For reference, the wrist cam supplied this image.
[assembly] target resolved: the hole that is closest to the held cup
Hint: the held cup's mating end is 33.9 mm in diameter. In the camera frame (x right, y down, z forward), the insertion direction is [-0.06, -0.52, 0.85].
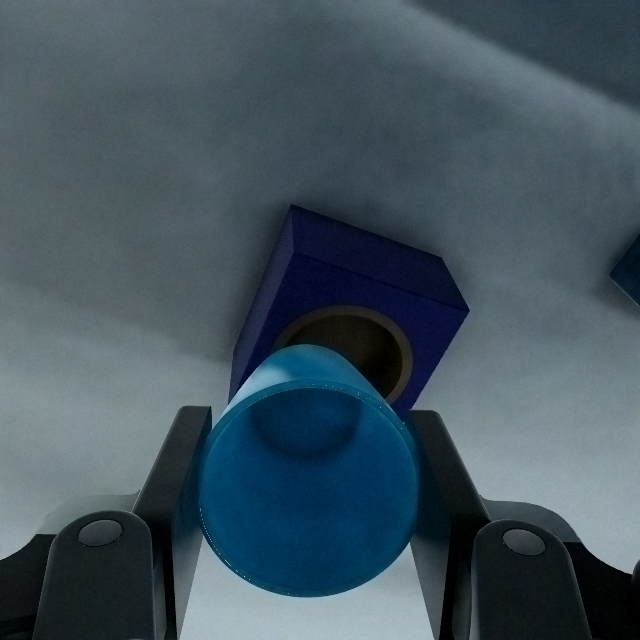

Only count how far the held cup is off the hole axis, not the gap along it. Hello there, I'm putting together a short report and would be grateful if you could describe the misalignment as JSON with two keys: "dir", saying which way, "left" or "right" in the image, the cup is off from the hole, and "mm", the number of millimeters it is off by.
{"dir": "left", "mm": 10.4}

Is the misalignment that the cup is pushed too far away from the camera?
No

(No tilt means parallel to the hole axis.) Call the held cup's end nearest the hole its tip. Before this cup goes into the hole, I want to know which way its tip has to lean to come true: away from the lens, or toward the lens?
Toward the lens
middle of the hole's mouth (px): [340, 368]
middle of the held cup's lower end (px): [305, 401]
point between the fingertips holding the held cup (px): [308, 450]
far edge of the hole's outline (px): [344, 416]
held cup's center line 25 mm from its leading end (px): [307, 435]
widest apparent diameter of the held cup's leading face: 119 px
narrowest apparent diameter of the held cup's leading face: 114 px
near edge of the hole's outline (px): [335, 314]
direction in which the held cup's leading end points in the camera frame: [-0.04, -0.16, 0.99]

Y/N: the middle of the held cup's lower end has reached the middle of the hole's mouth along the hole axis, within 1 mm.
no
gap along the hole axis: 1.44 cm
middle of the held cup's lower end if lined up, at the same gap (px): [345, 400]
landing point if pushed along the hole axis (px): [303, 369]
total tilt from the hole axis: 22 degrees
